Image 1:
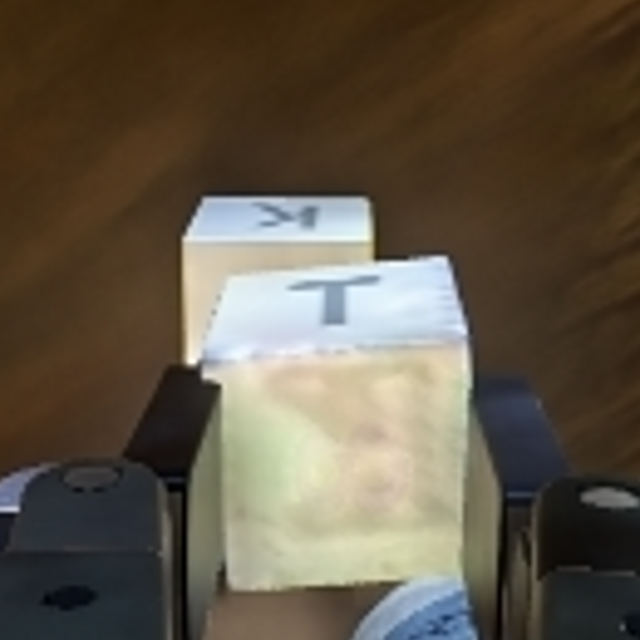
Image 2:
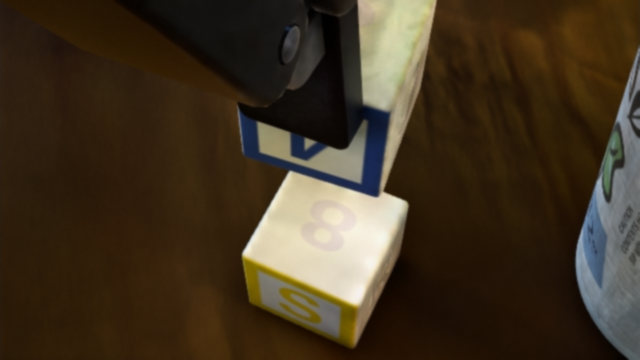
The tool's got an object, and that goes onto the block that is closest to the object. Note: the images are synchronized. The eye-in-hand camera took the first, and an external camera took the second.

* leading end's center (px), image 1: [344, 370]
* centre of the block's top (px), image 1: [276, 329]
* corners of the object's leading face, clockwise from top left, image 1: [221, 274], [449, 254], [462, 461], [246, 477]
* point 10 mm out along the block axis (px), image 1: [272, 351]
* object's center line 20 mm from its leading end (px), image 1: [344, 429]
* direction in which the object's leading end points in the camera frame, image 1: [0.06, -0.34, 0.94]
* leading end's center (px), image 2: [333, 121]
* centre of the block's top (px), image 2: [326, 227]
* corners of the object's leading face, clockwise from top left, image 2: [291, 48], [421, 85], [380, 201], [240, 158]
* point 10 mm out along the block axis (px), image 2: [327, 207]
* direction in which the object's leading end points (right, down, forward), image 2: [-0.01, 0.50, 0.86]
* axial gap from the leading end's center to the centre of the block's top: 27.1 mm
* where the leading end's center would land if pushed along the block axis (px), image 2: [331, 184]
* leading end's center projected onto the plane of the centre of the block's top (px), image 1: [345, 308]
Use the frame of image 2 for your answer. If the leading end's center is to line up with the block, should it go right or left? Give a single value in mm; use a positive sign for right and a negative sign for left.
-0.8
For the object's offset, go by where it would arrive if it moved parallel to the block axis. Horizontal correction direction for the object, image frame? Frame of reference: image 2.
left
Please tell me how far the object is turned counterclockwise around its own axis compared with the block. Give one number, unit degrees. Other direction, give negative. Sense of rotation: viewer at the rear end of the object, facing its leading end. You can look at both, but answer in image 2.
6
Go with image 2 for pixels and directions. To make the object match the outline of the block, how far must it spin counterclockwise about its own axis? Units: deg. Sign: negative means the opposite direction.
-6
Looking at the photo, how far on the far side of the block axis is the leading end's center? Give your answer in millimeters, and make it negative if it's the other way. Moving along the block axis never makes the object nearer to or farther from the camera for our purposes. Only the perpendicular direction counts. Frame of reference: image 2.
11.3
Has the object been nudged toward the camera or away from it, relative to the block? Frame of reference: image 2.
Away from it
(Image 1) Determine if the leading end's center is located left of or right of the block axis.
right
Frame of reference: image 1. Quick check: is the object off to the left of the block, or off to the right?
It's off to the right.
